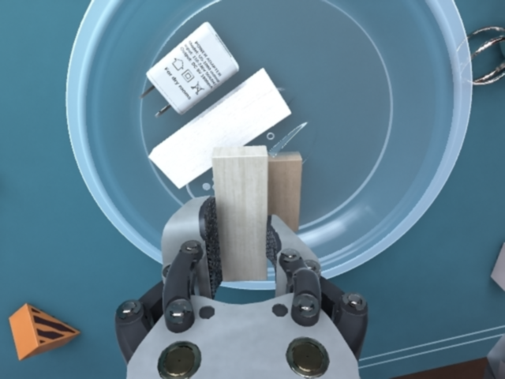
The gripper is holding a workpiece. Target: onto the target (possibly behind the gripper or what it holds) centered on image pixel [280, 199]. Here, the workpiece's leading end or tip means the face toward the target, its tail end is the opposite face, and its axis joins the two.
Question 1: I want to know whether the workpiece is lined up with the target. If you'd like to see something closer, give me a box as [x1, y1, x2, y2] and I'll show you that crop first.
[60, 90, 300, 330]
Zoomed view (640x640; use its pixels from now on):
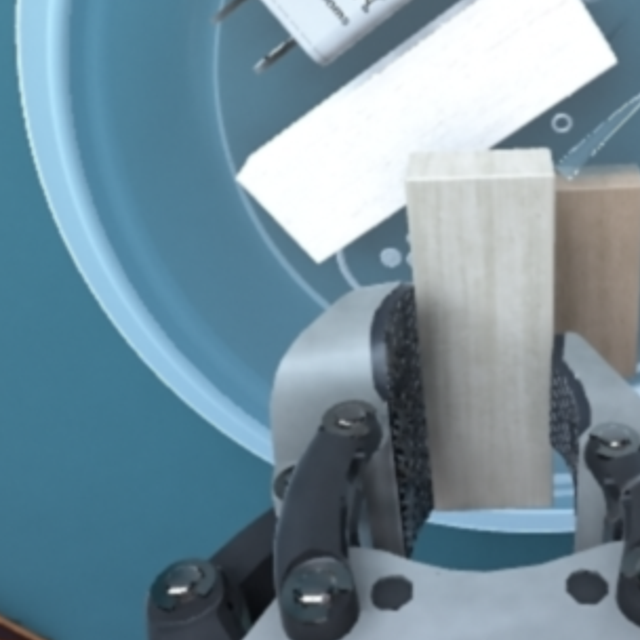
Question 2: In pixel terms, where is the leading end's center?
(487, 327)
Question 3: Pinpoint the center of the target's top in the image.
(587, 291)
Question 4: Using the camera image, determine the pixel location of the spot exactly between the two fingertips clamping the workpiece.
(487, 352)
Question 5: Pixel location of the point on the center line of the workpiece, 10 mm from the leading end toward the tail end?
(487, 351)
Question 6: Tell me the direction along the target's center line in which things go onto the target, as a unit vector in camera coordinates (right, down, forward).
[-0.04, -0.50, 0.87]
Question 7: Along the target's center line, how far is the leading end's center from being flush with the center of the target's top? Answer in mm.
21.2 mm
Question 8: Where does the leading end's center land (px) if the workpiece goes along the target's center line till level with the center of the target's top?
(486, 281)
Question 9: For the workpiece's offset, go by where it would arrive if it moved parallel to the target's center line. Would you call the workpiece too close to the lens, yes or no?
Yes
